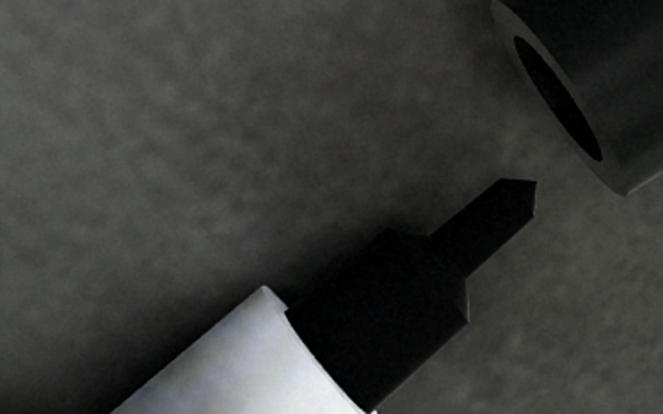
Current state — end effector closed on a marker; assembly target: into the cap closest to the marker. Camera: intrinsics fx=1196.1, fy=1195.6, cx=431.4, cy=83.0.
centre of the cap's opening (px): (557, 98)
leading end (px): (536, 180)
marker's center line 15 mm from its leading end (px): (388, 309)
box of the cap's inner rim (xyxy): [513, 35, 602, 161]
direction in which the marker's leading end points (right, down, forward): [0.76, -0.64, 0.12]
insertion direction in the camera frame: [0.83, -0.55, 0.08]
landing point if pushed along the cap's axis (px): (572, 156)
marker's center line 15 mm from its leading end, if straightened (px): (374, 291)

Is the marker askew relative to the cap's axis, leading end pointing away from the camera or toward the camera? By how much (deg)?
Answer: away, 2°

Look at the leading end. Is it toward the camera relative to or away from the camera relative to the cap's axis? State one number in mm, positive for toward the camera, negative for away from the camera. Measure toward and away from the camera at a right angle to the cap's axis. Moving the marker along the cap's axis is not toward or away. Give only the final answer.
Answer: -9.7

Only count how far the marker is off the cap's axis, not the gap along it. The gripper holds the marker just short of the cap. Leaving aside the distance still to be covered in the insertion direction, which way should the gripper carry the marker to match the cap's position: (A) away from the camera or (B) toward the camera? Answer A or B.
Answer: B

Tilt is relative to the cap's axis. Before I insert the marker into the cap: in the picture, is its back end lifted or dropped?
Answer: Dropped
